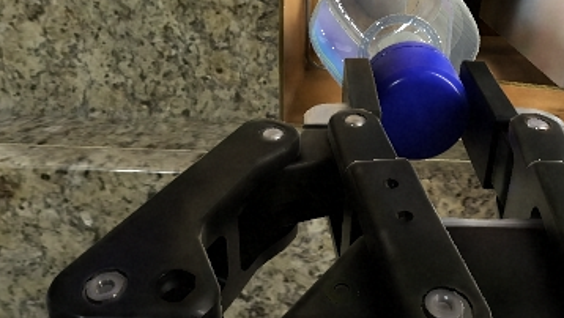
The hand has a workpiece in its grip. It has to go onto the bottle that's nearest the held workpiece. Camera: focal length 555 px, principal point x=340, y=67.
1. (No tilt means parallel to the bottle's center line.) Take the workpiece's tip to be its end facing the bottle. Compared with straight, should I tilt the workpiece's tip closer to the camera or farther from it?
Farther from the camera.
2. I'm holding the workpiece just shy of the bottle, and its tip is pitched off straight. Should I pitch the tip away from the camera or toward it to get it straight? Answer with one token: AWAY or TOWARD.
AWAY
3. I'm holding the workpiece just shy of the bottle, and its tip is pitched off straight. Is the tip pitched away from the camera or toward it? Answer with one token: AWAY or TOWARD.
TOWARD
